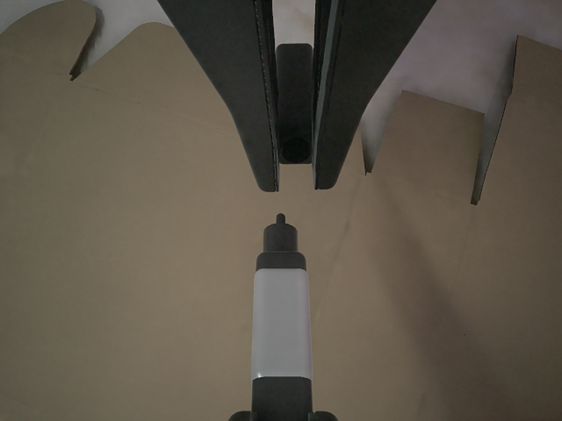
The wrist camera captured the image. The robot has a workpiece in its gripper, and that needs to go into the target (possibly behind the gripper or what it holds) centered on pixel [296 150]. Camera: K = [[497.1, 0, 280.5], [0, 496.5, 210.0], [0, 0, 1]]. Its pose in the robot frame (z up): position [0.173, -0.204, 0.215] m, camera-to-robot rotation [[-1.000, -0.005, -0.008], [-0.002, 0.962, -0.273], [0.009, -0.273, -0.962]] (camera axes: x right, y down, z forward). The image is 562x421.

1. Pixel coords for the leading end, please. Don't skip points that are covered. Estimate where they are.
(280, 214)
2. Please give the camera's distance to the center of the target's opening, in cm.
14.9 cm
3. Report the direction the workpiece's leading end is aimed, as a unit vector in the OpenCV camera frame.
[-0.01, -0.77, 0.64]
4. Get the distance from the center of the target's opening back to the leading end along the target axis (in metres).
0.0202 m
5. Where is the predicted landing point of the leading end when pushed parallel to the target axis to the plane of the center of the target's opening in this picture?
(280, 157)
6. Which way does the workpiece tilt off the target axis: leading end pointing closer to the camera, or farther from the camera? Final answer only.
Farther
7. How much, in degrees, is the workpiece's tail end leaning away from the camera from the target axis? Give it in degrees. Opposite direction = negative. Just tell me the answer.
-7
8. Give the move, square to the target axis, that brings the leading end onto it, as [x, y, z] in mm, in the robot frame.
[-4.6, -1.1, 3.5]
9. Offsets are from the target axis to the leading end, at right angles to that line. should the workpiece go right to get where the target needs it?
yes
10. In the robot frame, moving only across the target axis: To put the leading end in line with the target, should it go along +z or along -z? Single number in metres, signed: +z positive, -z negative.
0.0035
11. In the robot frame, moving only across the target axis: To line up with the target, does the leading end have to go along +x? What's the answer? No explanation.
No
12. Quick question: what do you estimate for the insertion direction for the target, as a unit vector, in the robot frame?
[0.00, -0.96, -0.29]
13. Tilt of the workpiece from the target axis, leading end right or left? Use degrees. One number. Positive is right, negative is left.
0
